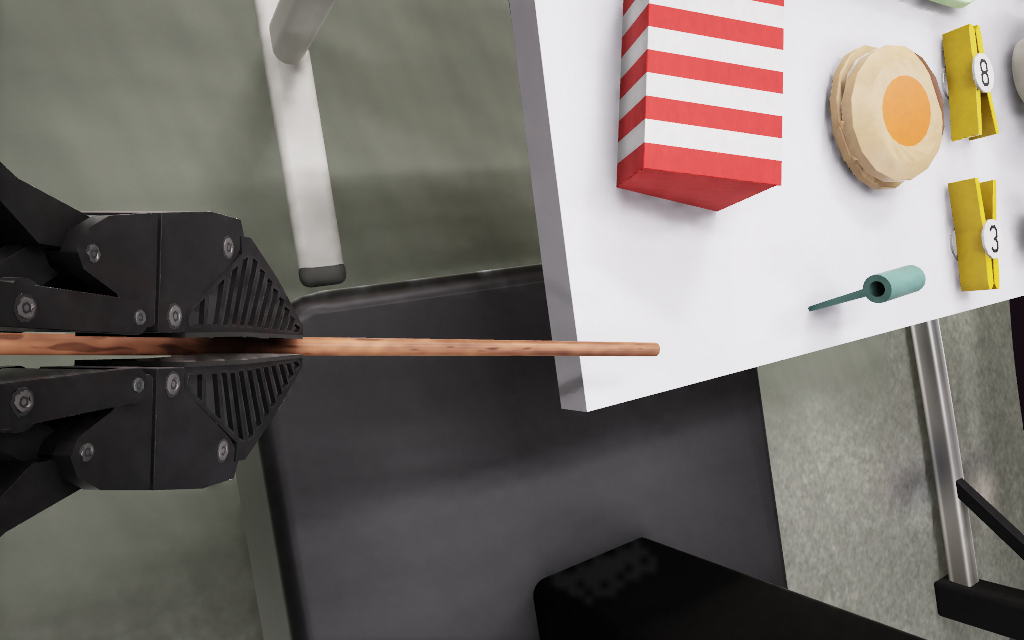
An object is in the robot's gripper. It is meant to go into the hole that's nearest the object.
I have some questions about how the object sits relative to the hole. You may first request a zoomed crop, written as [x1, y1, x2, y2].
[544, 30, 1024, 510]
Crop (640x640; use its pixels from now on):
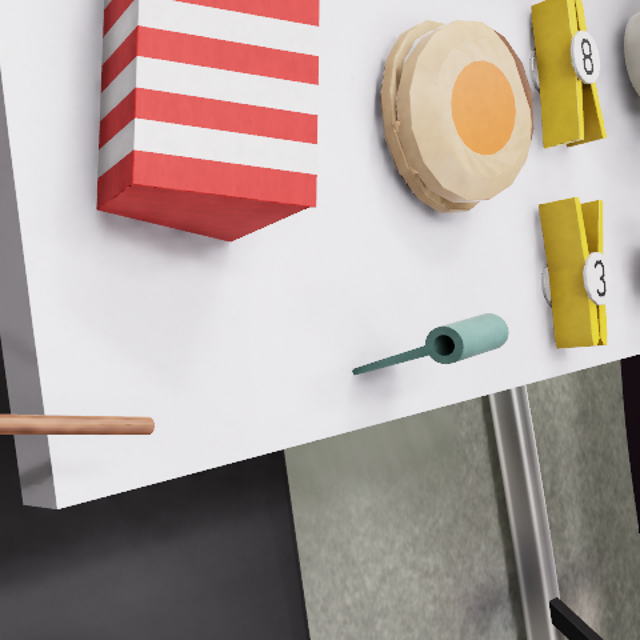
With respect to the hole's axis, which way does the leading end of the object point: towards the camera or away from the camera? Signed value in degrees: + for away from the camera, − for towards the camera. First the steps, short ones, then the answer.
If it were straight, the object would be seen about 48° from end-on
It's seen about 61° from end-on
Its rear end leans 61 - 48 = 13° away from the camera, so its leading end points towards the camera
Final answer: -13
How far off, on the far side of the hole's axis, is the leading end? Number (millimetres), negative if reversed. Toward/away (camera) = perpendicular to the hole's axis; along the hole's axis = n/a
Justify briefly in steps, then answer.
Leading end at (151, 425), hole at (443, 345)
Gap along the axis ≈ 155.0 mm
Pushed straight in, it lands at (455, 335)
Its miss has a component of 14.5 px towards the camera
Scale that way ≈ 2.64 px/mm
Offset = 14.5 / 2.64 = 5.5 mm
Final answer: -5.5
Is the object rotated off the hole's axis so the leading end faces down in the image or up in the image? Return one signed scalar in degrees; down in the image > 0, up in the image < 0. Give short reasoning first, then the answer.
Leading end at (151, 425)
30 mm back along its center line: (52, 424)
If it were straight, that would be at (68, 450)
The difference has a component of 29.6 px up in the image
At about 3.75 px/mm, that's 29.6 / 3.75 = 7.9 mm
Its rear end leans asin(7.9 / 30) = 15° that way, so its leading end points down in the image
Final answer: 15
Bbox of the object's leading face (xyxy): [147, 416, 156, 434]
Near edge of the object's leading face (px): (155, 423)
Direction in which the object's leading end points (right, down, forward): [0.96, 0.02, 0.27]
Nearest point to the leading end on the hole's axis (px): (141, 437)
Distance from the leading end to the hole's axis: 6.0 mm
